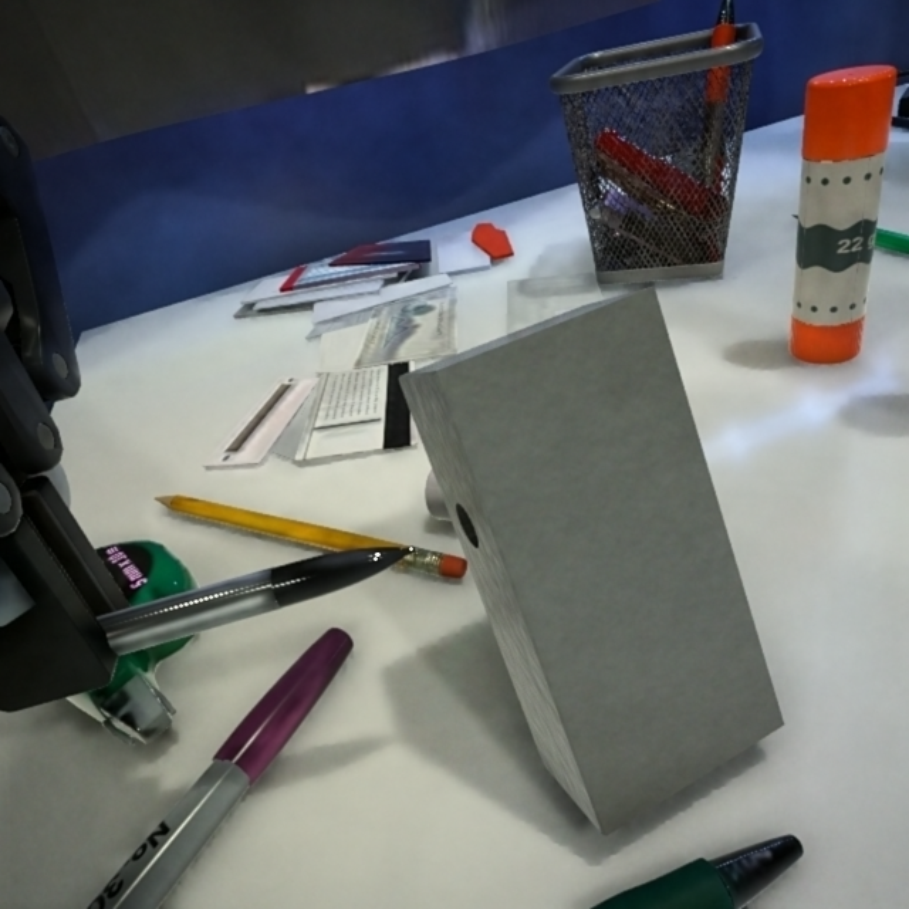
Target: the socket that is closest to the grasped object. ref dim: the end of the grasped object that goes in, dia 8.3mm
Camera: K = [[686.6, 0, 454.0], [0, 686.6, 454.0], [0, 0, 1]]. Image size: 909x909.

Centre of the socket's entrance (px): [467, 525]
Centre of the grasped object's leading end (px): [415, 549]
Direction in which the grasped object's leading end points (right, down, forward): [0.96, -0.26, 0.04]
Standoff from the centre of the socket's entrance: 10.5 mm
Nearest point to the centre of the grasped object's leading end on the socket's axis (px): [419, 547]
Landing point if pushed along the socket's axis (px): [461, 528]
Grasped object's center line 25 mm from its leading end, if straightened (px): [298, 602]
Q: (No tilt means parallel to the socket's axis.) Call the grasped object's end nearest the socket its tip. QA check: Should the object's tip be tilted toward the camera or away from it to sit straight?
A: The tip should be tilted 11.3° away from the camera.
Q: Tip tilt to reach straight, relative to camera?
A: 11.3° away from the camera.
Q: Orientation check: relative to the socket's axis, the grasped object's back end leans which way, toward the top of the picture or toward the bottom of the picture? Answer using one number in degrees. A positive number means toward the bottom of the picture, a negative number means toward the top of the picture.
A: -8.9
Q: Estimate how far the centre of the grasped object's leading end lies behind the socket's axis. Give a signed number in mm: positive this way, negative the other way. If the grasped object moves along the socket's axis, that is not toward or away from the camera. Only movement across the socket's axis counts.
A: 5.7
